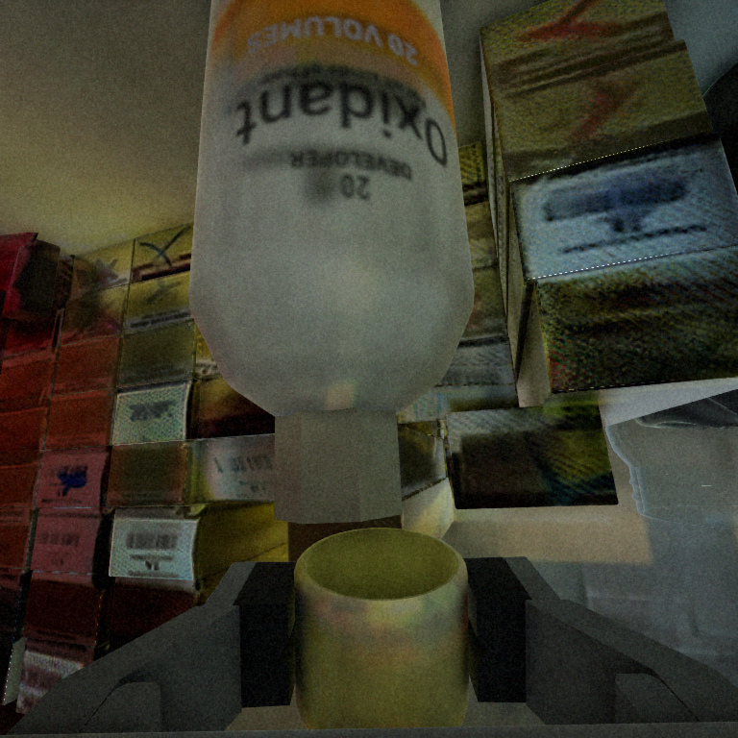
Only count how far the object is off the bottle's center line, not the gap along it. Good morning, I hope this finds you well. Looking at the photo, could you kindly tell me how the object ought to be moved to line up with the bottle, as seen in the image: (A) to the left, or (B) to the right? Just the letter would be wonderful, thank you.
A
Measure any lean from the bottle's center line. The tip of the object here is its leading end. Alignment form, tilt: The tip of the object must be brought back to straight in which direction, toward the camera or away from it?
The tip must be brought back 11° away from the camera.
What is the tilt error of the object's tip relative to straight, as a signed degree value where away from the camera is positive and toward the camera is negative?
-11°
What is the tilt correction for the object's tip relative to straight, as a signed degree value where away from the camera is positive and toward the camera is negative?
+11°
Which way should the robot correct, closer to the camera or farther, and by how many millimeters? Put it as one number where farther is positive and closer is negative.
+4.9 mm
